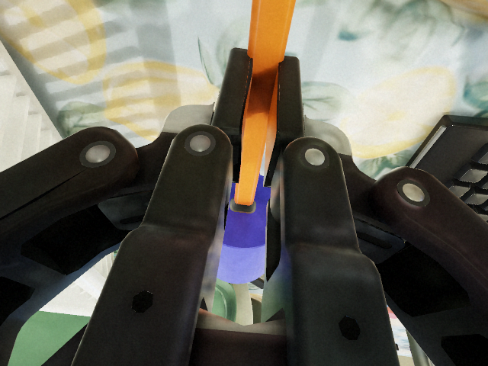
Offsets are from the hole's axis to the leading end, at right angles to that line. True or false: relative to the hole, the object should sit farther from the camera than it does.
False
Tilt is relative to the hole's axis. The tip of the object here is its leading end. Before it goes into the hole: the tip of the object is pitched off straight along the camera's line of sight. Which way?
Away from the lens
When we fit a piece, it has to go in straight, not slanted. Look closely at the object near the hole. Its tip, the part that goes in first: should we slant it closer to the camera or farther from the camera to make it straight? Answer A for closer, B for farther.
A
